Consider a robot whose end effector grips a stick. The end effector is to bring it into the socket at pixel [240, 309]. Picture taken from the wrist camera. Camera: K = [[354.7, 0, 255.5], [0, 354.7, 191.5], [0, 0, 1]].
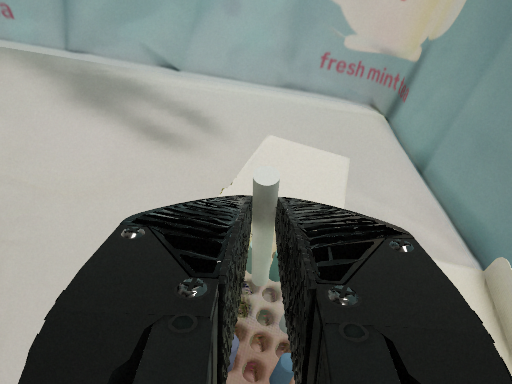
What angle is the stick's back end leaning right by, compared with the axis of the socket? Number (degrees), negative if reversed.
-7

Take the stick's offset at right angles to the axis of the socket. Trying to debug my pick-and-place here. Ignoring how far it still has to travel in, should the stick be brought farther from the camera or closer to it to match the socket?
Closer

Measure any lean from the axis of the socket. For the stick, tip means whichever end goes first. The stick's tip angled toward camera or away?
away

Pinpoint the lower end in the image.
(259, 278)

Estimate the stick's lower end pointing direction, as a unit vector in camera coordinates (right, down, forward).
[-0.02, 0.65, 0.76]

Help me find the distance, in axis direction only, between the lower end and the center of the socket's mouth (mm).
22.0 mm

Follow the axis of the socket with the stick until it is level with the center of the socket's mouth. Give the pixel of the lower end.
(251, 305)

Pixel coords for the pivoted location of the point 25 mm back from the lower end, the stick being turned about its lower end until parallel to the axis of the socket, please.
(271, 243)
